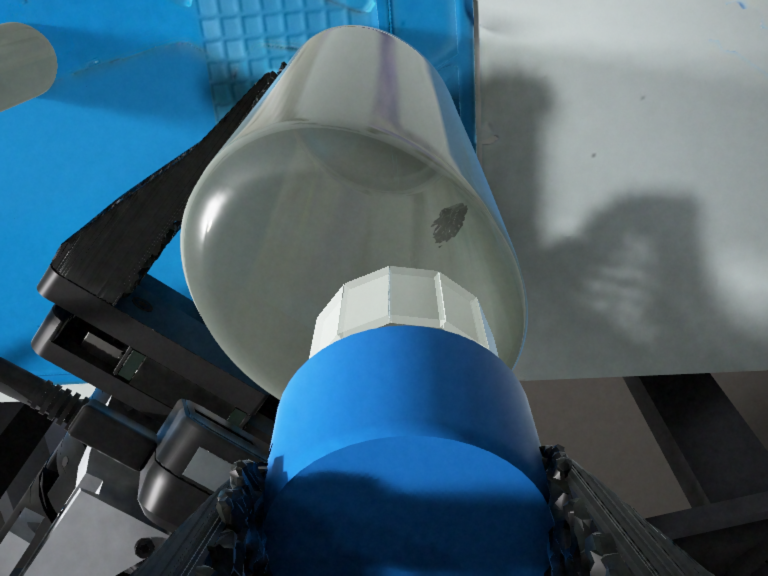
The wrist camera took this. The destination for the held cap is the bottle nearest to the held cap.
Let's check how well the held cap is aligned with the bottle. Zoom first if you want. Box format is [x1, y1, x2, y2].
[230, 166, 640, 576]
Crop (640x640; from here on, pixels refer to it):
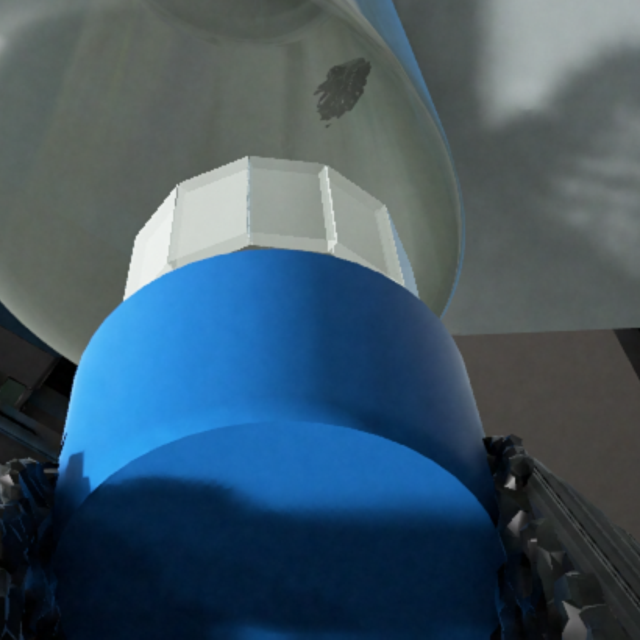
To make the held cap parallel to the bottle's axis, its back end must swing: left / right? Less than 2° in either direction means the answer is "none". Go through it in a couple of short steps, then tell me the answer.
Leading end at (271, 418)
20 mm back along its center line: (278, 583)
If it were straight, that would be at (275, 572)
The difference has a component of 2.6 px right
At about 12.51 px/mm, that's 2.6 / 12.51 = 0.2 mm
Its back end leans asin(0.2 / 20) = 1° that way, so its leading end points left
=> none
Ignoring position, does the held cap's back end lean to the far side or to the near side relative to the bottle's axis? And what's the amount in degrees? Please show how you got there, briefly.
If it were straight, the held cap would be seen about 37° from end-on
It's seen about 40° from end-on
Its back end leans 40 - 37 = 3° to the far side, so its leading end points to the near side
=> 3° to the far side
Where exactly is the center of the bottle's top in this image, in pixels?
(272, 373)
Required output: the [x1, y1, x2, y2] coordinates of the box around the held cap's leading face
[71, 250, 470, 560]
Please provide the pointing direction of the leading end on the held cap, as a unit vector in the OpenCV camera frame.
[-0.01, -0.49, 0.87]
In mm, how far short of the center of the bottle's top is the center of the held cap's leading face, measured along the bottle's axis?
7.3 mm
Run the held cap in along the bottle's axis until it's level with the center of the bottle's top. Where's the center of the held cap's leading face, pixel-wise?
(269, 374)
